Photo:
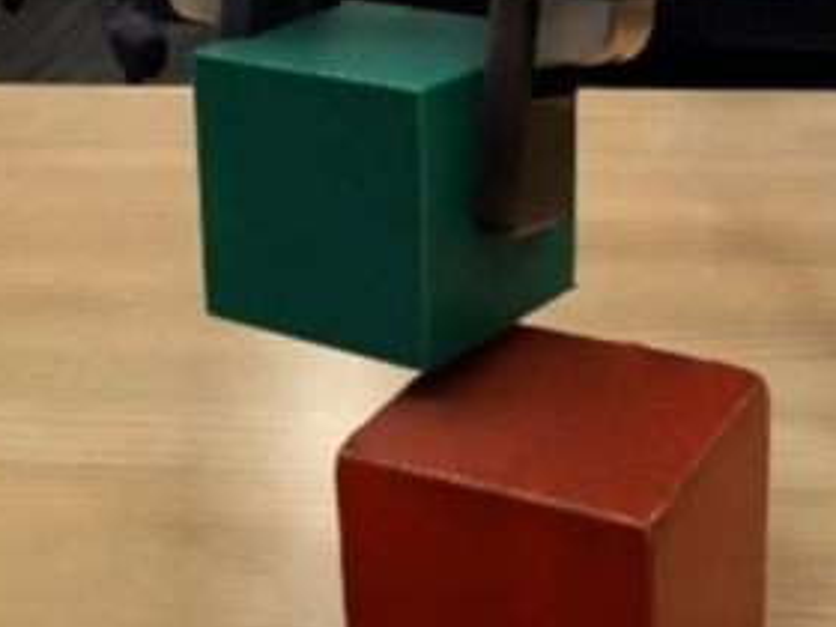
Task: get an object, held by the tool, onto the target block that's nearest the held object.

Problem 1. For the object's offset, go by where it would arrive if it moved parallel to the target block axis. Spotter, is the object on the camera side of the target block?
No

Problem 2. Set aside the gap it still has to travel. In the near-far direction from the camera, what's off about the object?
It's too far from the camera.

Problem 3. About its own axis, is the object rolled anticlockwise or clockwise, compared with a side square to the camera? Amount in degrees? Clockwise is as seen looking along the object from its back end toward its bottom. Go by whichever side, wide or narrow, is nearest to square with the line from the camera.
clockwise, 35°

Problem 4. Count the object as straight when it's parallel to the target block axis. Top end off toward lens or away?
away

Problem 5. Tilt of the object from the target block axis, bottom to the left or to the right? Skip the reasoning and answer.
left

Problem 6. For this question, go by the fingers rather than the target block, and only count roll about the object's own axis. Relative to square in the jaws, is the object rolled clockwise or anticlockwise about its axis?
clockwise

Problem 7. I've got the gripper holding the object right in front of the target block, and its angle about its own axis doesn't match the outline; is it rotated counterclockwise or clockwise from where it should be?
It's rotated 6° clockwise from where it should be.

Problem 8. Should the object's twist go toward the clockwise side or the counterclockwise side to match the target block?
counterclockwise
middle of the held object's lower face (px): (394, 302)
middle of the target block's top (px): (558, 407)
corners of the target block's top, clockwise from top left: (328, 448), (482, 312), (773, 368), (652, 525)
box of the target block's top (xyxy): [328, 312, 773, 525]
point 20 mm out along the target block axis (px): (556, 286)
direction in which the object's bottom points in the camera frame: [0.01, 0.95, 0.31]
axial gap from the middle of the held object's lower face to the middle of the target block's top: 3.1 mm
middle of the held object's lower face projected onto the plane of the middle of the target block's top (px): (395, 319)
